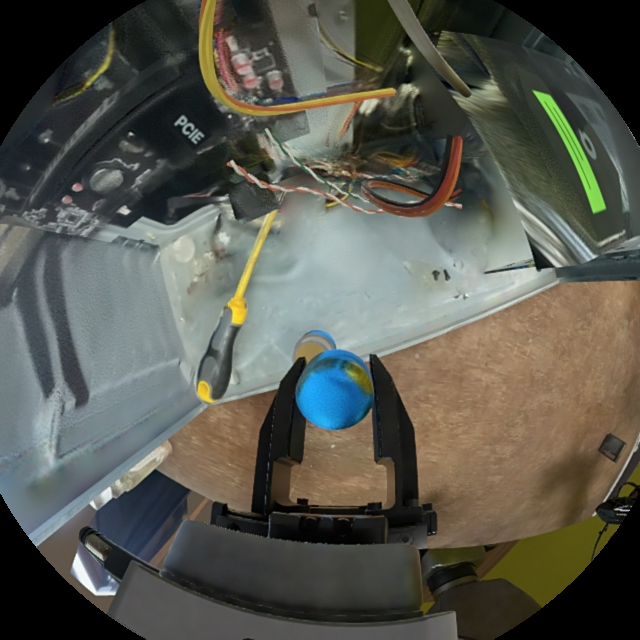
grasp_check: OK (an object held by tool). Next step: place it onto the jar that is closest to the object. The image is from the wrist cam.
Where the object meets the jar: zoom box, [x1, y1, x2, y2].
[260, 290, 410, 440]
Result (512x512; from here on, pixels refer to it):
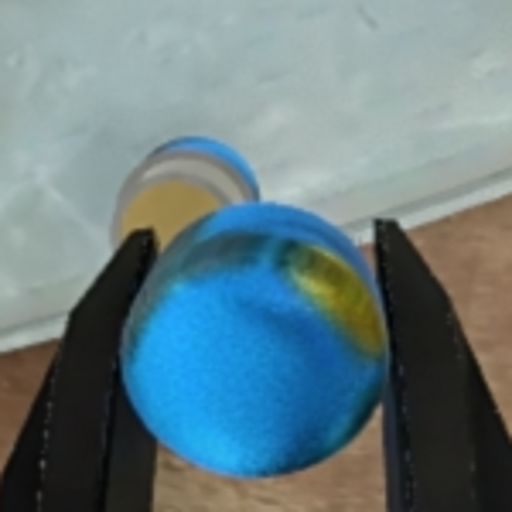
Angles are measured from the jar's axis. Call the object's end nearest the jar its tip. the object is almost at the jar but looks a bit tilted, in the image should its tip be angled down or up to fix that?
its tip should be angled down.
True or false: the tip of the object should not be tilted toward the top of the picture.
True
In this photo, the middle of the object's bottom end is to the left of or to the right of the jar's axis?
right
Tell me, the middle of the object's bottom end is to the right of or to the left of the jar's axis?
right
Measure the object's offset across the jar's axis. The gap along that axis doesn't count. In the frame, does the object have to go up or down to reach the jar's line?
It has to go down in the frame.
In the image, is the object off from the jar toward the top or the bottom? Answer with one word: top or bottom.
top
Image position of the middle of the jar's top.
[176, 238]
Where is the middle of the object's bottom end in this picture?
[261, 313]
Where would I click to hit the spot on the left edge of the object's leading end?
[145, 308]
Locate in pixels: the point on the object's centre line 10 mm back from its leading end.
[257, 343]
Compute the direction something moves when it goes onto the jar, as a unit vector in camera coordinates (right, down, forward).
[0.09, -0.09, 0.99]
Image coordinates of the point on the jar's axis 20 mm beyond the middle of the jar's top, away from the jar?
[161, 265]
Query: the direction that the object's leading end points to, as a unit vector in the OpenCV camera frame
[0.12, -0.15, 0.98]
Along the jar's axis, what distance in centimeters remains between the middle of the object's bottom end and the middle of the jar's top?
Unclear from this far: probably 3.7 to 5.5 cm. A closer look would settle it.
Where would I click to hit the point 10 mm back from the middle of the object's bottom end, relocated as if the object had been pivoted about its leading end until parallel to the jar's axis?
[259, 338]
